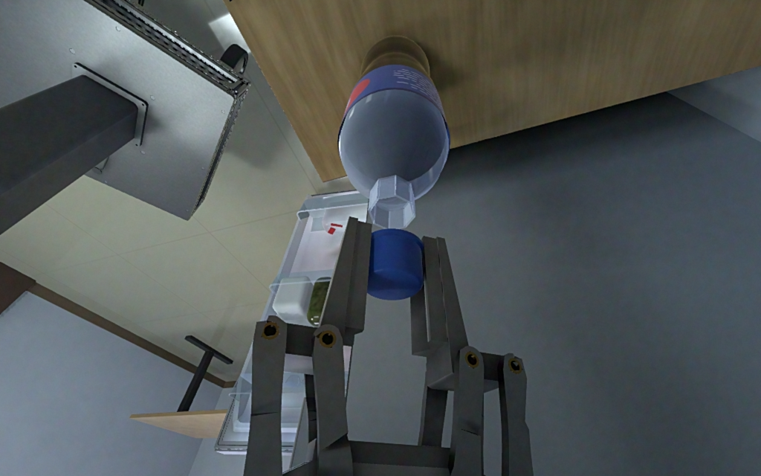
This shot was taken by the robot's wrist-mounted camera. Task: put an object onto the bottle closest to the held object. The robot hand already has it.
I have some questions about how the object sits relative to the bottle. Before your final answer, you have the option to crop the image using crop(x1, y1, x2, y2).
crop(310, 190, 480, 360)
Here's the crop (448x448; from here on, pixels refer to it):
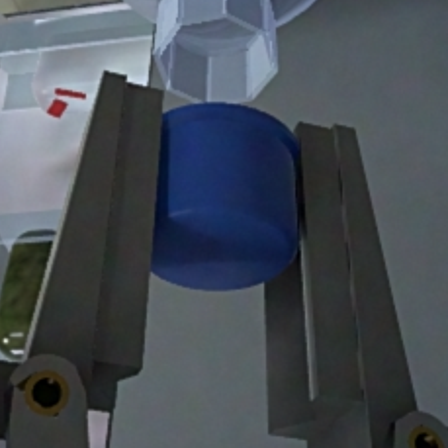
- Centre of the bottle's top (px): (216,63)
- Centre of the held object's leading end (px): (215,157)
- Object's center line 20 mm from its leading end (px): (214,243)
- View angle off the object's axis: 53 deg
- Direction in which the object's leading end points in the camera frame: [0.04, -0.78, 0.63]
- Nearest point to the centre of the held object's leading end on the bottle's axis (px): (214,143)
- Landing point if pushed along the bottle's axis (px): (217,76)
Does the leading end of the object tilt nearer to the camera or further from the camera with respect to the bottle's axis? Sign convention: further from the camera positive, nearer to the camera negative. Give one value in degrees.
-6
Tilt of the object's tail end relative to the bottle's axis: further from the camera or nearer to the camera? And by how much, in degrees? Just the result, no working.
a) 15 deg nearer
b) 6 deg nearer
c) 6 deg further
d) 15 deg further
c
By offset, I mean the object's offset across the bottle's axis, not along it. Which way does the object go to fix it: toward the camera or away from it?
Toward the camera, 3.9 mm.
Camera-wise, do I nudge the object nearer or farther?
nearer
